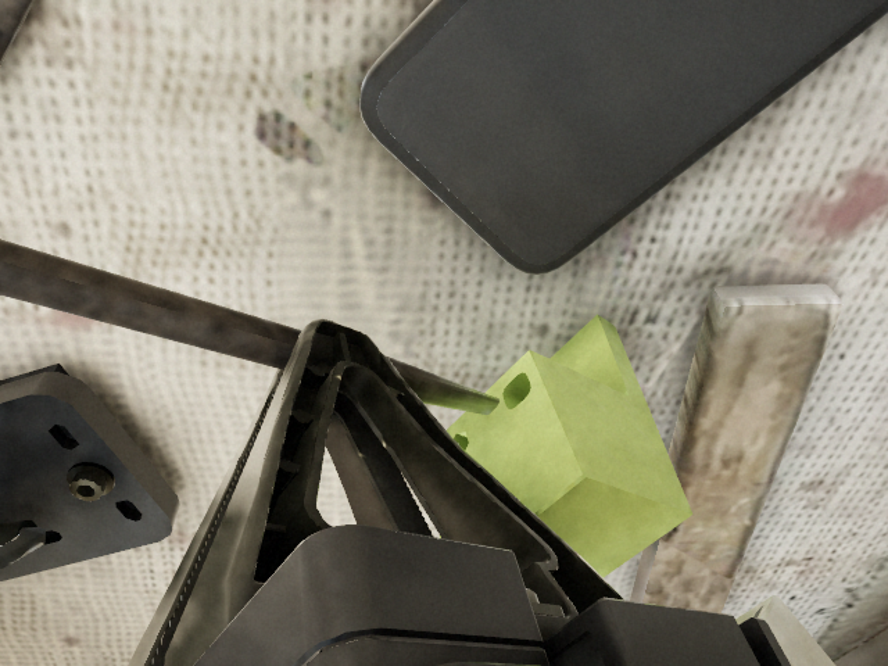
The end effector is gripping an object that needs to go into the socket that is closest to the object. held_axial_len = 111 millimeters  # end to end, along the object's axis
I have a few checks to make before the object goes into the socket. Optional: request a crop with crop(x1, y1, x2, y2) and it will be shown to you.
crop(390, 290, 590, 490)
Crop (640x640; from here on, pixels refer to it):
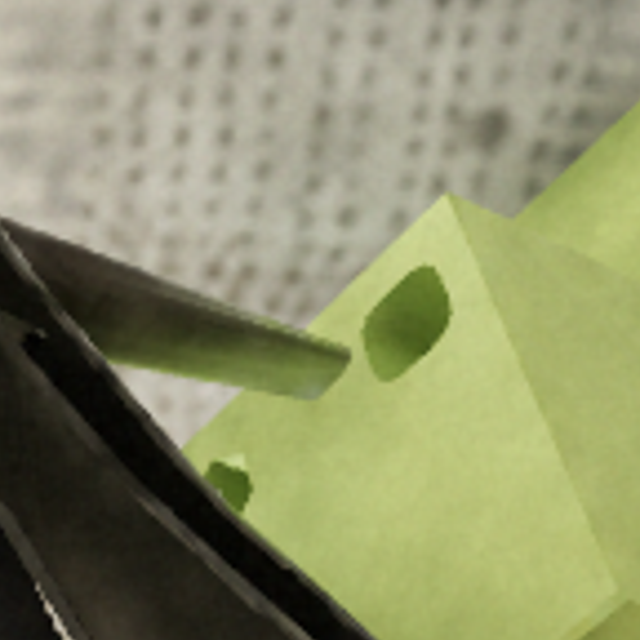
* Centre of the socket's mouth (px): [405, 323]
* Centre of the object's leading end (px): [329, 374]
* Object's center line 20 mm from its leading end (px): [108, 312]
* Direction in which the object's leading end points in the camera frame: [0.79, 0.27, 0.55]
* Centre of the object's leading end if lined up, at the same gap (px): [381, 313]
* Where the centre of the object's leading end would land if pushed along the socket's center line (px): [354, 383]
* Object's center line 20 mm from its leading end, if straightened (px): [117, 291]
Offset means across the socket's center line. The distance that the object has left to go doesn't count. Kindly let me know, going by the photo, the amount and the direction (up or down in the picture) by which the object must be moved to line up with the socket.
Up, 5.5 mm
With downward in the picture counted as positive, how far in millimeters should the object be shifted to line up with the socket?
-5.5 mm
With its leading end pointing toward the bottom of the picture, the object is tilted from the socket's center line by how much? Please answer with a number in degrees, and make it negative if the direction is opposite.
-4
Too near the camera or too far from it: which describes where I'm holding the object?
Too far from it.
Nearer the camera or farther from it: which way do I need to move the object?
Nearer the camera.
